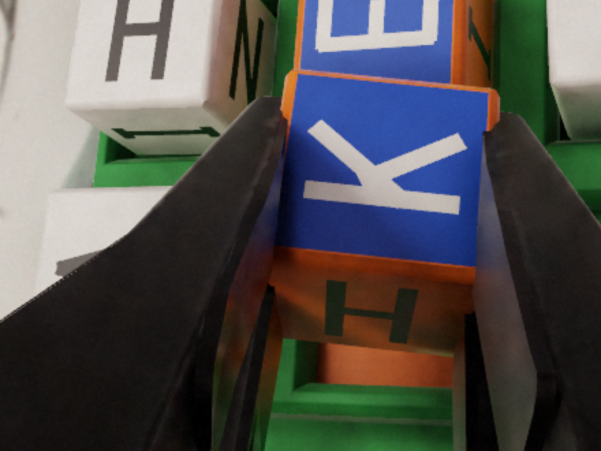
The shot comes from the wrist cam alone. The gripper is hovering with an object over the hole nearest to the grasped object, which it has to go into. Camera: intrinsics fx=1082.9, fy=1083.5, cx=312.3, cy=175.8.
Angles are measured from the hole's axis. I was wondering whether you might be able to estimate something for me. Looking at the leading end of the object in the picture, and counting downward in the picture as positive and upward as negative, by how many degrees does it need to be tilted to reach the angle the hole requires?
-11°

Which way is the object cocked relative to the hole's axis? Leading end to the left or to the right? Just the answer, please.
left

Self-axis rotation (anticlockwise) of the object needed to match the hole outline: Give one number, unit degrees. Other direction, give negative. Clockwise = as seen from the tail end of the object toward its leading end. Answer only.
1

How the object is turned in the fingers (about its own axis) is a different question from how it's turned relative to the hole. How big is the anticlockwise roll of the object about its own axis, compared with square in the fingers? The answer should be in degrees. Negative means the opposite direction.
-1

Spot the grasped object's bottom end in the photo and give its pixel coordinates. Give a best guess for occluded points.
[373, 259]

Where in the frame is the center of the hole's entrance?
[394, 291]

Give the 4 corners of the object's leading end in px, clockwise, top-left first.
[290, 167], [473, 186], [464, 362], [264, 339]

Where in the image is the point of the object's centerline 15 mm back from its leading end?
[381, 192]

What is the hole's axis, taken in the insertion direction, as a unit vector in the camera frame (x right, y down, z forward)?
[0.32, 0.29, 0.90]

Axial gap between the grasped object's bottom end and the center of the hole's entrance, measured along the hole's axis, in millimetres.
16.6 mm

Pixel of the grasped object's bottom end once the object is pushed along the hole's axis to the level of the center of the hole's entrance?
[411, 290]

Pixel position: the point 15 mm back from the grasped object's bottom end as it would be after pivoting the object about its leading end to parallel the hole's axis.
[328, 224]
